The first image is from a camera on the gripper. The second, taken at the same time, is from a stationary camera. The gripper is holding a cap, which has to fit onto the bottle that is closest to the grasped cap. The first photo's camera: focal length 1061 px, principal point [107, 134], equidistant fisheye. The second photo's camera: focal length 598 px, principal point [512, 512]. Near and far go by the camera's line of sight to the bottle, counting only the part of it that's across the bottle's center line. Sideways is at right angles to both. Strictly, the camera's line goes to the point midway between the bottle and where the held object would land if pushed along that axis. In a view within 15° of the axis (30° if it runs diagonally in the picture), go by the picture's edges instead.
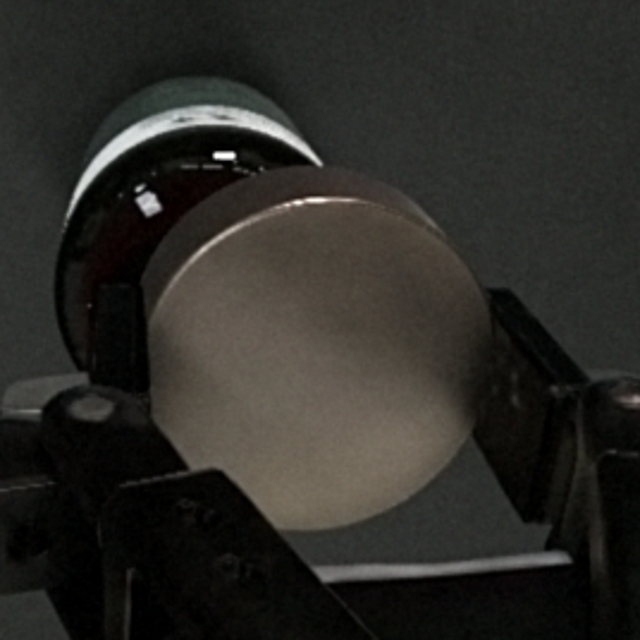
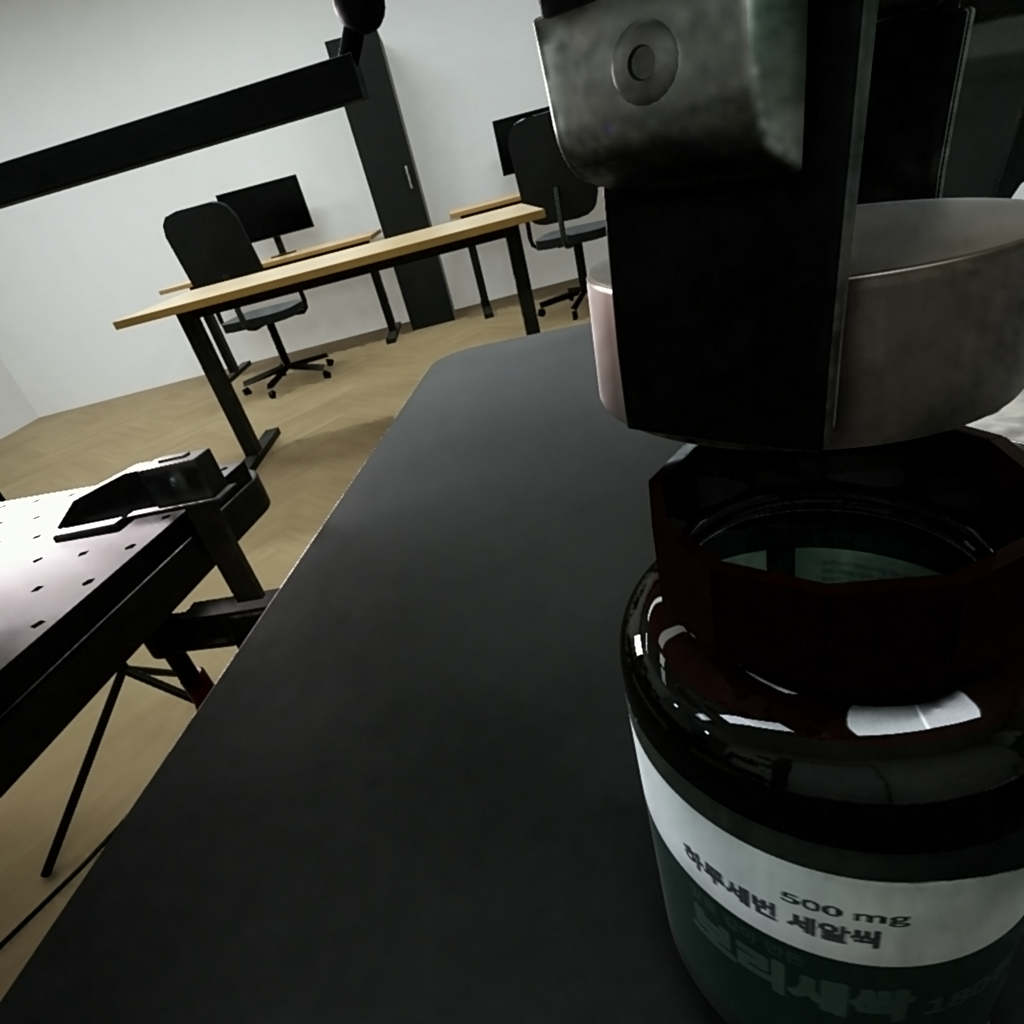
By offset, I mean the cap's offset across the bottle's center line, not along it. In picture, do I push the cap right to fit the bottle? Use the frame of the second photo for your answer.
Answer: Yes
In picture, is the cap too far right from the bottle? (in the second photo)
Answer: No
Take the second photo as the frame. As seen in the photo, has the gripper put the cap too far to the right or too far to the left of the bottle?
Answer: It has put it too far to the left.
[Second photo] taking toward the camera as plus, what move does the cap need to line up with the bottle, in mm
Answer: +12.9 mm
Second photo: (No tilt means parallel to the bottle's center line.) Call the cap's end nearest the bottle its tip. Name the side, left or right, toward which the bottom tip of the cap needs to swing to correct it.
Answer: right
